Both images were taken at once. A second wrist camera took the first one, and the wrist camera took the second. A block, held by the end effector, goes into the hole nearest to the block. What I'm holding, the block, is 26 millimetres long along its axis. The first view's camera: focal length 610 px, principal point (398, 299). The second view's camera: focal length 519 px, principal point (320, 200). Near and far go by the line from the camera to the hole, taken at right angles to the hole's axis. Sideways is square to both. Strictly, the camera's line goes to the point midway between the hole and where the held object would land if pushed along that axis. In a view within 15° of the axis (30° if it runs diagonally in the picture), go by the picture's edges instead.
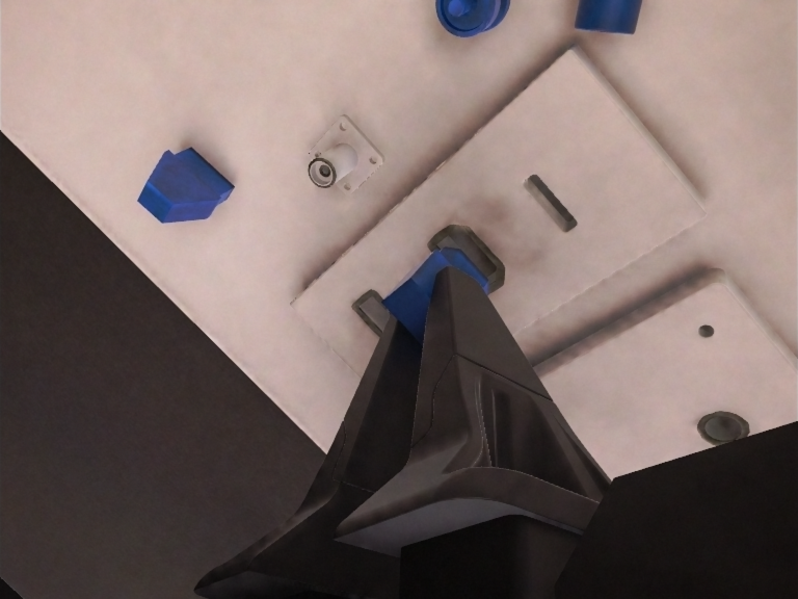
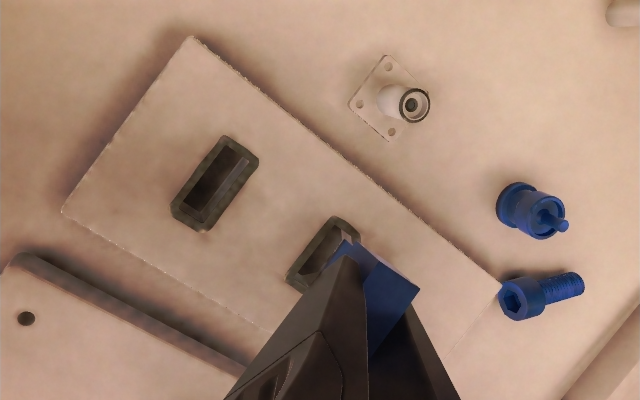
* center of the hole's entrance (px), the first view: (469, 260)
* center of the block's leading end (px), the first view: (463, 273)
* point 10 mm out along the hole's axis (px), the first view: (459, 276)
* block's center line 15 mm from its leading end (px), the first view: (442, 300)
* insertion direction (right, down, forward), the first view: [0.35, -0.48, 0.80]
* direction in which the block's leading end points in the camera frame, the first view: [0.44, -0.49, 0.75]
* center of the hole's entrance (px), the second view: (327, 260)
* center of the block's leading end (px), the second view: (337, 275)
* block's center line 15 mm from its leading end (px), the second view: (355, 296)
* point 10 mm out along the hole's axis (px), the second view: (338, 275)
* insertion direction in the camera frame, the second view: [-0.28, -0.28, 0.92]
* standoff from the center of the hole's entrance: 8.3 mm
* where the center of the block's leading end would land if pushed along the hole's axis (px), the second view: (328, 262)
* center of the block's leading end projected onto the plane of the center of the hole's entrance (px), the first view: (471, 259)
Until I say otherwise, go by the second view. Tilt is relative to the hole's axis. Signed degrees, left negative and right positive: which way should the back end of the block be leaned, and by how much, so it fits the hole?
+2°
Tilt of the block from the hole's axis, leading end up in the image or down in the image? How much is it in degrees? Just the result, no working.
5° down
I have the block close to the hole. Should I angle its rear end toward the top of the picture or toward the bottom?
Bottom
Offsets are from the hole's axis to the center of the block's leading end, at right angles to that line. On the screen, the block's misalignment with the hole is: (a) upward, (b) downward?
(b) downward
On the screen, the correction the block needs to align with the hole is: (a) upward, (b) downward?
(a) upward
